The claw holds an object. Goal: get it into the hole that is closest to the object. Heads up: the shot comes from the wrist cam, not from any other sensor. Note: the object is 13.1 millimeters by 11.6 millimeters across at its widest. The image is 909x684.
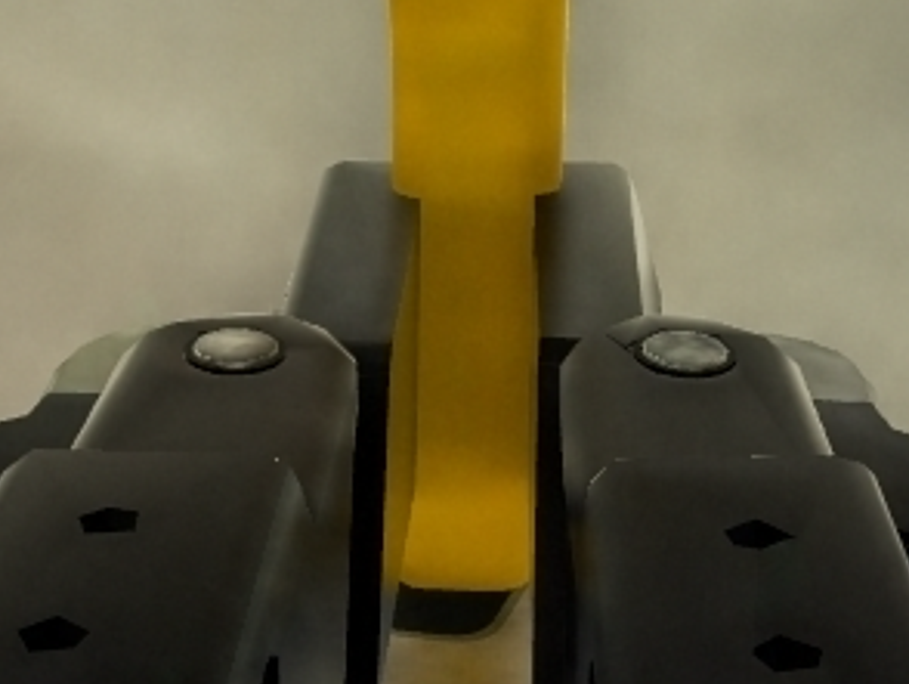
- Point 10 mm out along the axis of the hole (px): [416, 451]

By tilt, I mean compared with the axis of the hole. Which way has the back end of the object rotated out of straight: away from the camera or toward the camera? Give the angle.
Toward the camera, 10.5°

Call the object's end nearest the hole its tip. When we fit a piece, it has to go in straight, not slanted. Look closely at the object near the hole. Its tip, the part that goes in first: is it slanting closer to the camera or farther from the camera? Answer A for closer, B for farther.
B
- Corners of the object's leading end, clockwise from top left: [407, 512], [541, 517], [533, 608], [390, 602]

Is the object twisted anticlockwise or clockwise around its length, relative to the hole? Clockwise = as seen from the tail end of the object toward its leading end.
Anticlockwise

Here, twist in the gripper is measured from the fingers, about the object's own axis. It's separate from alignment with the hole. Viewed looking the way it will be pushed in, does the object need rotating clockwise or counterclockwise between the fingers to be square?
counterclockwise
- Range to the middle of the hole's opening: 17.3 cm
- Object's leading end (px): [468, 558]
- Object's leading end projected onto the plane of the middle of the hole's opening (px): [467, 578]
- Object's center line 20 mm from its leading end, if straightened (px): [476, 292]
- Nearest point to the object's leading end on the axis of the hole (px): [413, 562]
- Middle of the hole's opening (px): [413, 582]
